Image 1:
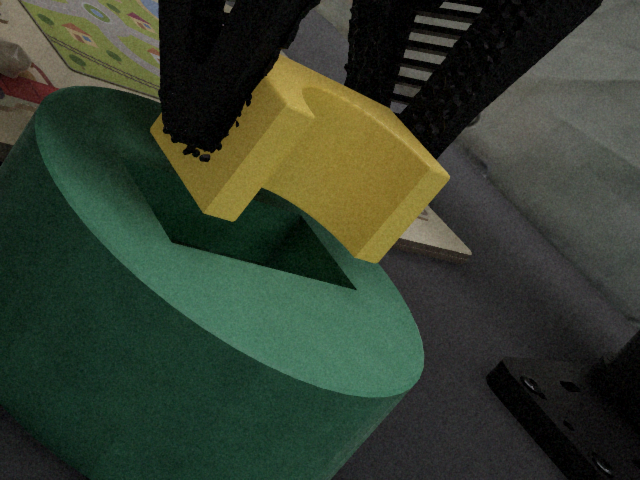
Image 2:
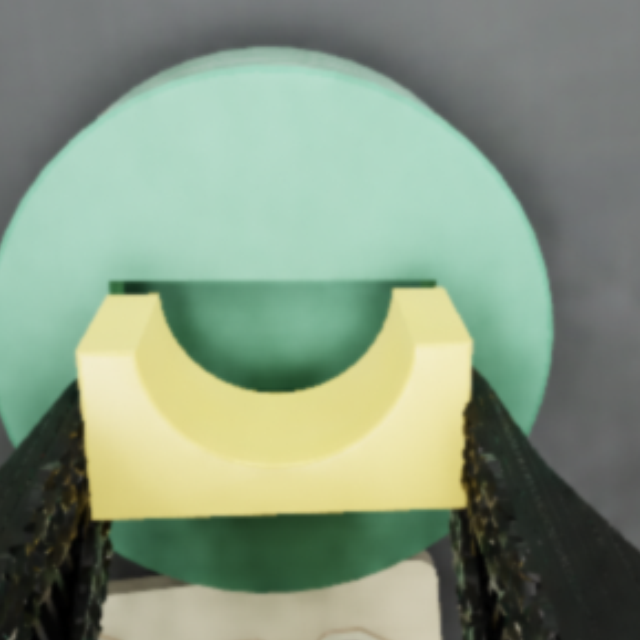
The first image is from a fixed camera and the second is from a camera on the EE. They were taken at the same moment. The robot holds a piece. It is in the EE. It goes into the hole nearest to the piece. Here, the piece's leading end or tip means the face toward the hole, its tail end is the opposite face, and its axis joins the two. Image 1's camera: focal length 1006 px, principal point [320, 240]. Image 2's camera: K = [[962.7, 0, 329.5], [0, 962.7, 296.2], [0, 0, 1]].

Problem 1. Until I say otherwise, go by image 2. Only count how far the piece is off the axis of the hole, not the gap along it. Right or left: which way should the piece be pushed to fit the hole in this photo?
It should be pushed to the left.
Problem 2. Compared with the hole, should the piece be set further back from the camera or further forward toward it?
Further back
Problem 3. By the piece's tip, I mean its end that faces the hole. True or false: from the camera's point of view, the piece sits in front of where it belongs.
True
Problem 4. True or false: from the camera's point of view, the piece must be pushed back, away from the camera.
True
